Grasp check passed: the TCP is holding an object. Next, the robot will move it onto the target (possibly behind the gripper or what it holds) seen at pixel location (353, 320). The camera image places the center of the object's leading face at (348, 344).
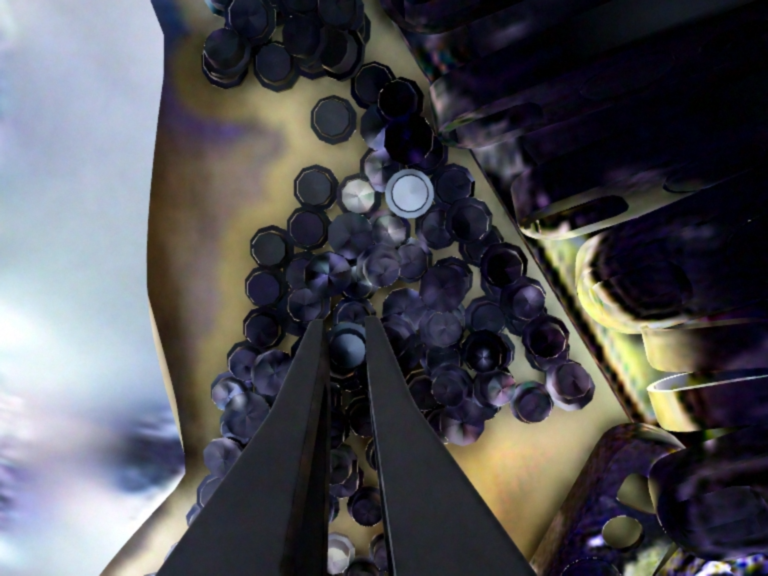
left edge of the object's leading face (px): (323, 344)
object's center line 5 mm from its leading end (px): (347, 350)
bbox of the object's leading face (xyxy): [323, 321, 372, 367]
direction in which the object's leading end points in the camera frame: [-0.05, -0.22, 0.97]
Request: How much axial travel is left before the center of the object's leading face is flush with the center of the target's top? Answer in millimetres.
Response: Can't tell exactly when looking along the axis: probably 5 to 21 mm. A side view would help.
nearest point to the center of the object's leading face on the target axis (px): (351, 327)
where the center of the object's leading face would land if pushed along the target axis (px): (350, 337)
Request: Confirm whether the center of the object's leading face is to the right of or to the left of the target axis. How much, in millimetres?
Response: left, 1 mm
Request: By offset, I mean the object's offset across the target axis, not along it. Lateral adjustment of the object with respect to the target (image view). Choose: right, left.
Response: Right
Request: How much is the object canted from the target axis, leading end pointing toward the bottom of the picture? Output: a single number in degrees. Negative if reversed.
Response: -4
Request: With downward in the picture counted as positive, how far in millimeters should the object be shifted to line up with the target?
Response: -5 mm
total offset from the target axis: 5 mm
